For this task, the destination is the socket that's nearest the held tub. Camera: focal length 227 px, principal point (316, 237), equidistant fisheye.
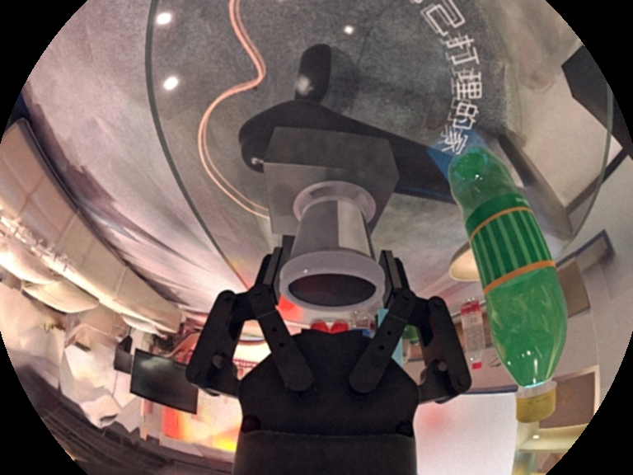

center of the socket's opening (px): (334, 211)
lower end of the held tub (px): (333, 217)
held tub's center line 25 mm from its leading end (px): (333, 241)
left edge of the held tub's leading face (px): (302, 217)
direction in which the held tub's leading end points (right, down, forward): [0.06, -0.79, 0.61]
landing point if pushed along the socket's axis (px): (333, 210)
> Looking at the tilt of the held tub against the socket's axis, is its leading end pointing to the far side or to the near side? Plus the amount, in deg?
far side, 6°
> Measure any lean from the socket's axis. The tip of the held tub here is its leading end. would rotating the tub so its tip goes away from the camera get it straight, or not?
no
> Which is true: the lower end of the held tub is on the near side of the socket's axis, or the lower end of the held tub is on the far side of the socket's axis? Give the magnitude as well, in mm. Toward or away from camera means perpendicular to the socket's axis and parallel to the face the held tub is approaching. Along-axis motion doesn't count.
near side, 0.1 mm
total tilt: 6°
